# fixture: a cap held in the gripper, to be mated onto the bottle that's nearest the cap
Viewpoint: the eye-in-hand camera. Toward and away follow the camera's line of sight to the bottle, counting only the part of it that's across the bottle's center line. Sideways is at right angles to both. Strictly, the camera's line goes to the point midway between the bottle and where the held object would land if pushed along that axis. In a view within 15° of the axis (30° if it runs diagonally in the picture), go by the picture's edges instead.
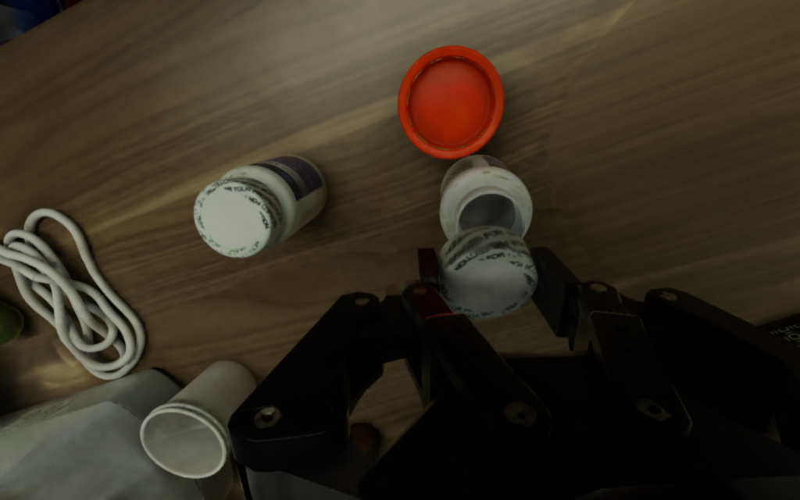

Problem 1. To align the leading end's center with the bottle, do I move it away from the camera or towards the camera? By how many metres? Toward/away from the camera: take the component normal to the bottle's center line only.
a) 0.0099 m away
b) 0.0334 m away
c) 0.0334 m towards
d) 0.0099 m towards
d
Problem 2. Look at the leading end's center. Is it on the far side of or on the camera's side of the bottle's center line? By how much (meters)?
far side, 0.0099 m
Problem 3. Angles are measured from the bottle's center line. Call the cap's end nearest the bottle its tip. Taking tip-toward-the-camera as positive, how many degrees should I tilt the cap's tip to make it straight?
-20.5 degrees
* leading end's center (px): [481, 259]
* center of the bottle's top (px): [489, 225]
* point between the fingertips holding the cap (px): [479, 265]
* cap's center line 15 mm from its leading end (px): [487, 284]
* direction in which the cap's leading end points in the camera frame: [0.00, -0.63, 0.78]
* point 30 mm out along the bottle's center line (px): [498, 246]
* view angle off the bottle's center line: 17.0 degrees
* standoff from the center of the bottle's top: 0.0130 m
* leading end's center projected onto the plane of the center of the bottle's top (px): [478, 249]
